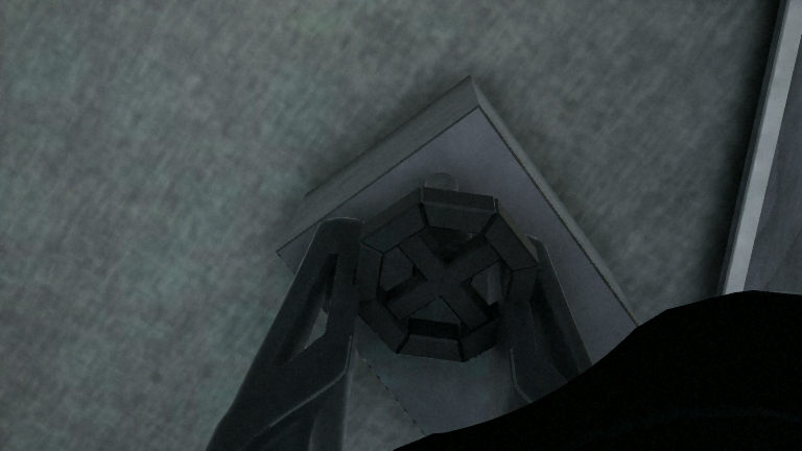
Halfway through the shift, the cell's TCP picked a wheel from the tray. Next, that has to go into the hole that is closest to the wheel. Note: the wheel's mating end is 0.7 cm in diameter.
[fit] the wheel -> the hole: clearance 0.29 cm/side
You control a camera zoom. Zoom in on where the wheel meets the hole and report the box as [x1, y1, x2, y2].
[300, 30, 670, 400]
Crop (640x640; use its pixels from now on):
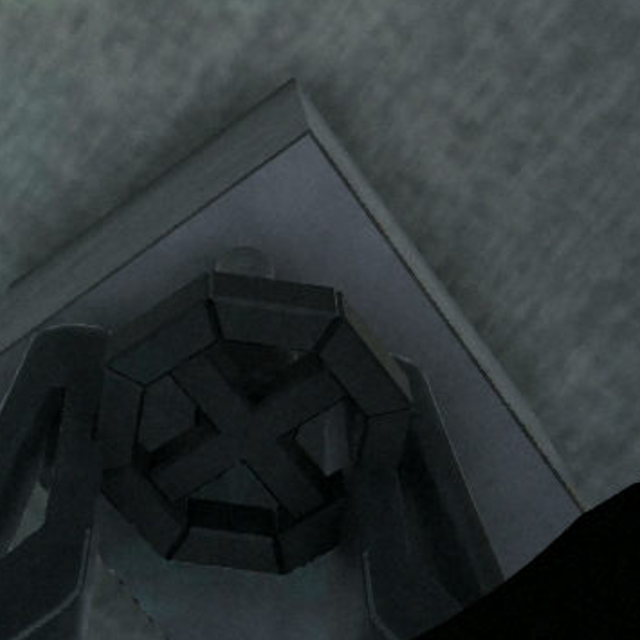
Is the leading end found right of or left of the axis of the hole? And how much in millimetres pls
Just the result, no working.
2 mm right
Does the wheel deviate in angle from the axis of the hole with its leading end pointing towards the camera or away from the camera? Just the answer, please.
Towards
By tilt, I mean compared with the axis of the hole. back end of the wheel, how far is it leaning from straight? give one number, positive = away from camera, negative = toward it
+12°
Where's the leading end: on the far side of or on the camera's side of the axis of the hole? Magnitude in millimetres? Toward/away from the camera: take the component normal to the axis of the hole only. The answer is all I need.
10 mm to the camera's side
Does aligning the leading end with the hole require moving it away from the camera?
Yes
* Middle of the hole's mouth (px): (219, 365)
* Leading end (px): (244, 259)
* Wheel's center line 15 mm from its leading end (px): (246, 349)
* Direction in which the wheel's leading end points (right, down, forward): [0.03, -0.47, 0.88]
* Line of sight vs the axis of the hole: 17°
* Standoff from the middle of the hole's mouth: 3 mm
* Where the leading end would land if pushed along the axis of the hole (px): (244, 251)
